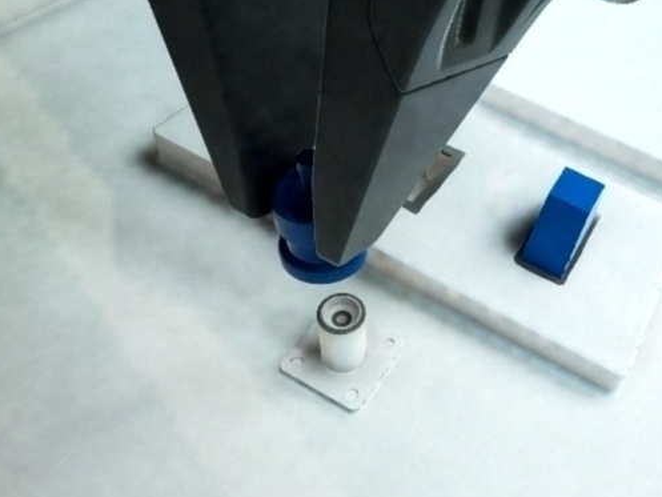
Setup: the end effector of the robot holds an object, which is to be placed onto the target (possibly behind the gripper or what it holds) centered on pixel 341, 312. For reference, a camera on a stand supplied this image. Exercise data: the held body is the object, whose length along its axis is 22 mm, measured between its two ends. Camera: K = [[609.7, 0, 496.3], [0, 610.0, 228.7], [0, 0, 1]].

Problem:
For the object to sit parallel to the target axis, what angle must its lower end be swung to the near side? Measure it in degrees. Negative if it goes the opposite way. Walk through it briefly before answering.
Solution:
Lower end at (325, 252)
20 mm back along its center line: (310, 165)
If it were straight, that would be at (318, 170)
The difference has a component of 5.4 px to the far side
At about 4.87 px/mm, that's 5.4 / 4.87 = 1.1 mm
Its upper end leans asin(1.1 / 20) = 3° that way, so its lower end points to the near side
Answer: -3
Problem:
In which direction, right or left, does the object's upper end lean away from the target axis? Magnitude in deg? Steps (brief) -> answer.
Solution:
Lower end at (325, 252)
20 mm back along its center line: (310, 165)
If it were straight, that would be at (318, 170)
The difference has a component of 8.0 px left
At about 7.1 px/mm, that's 8.0 / 7.1 = 1.1 mm
Its upper end leans asin(1.1 / 20) = 3° that way, so its lower end points right
Answer: 3 deg left
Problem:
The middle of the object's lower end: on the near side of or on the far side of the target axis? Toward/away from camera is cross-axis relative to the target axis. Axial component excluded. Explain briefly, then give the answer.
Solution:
Lower end at (325, 252), target at (341, 312)
Gap along the axis ≈ 8.0 mm
Pushed straight on, it lands at (327, 278)
Its miss has a component of 34.2 px to the far side
Scale that way ≈ 4.72 px/mm
Offset = 34.2 / 4.72 = 7.2 mm
Answer: Far side
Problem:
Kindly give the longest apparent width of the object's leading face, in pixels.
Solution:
89
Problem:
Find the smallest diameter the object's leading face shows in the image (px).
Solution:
64
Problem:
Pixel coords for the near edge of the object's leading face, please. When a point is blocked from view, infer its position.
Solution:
(326, 286)
